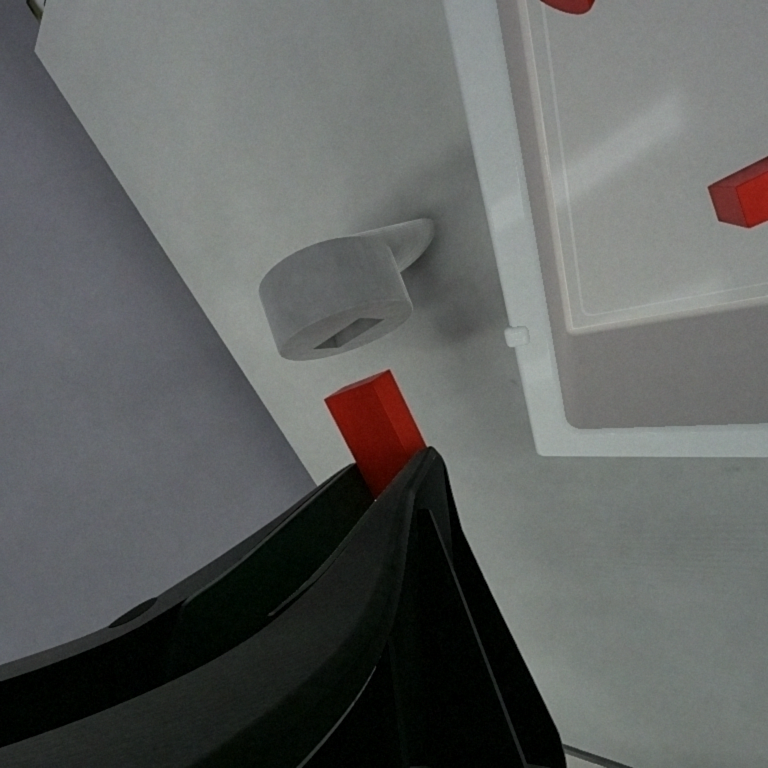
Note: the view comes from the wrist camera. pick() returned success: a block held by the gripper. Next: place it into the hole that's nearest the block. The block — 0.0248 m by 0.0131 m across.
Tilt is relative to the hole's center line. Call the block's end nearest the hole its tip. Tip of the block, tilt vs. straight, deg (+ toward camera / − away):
13.9°

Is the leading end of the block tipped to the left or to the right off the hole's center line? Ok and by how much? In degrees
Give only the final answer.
6.2° left

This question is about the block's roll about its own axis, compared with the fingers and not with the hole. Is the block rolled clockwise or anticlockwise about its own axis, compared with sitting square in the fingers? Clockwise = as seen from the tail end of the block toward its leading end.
anticlockwise
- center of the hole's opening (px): (348, 334)
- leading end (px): (355, 384)
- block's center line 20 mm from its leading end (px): (379, 431)
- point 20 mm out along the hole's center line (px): (366, 384)
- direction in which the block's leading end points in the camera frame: [-0.43, -0.89, -0.14]
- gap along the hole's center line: 19 mm
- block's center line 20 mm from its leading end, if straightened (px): (374, 435)
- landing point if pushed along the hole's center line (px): (339, 337)
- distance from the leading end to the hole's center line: 4 mm
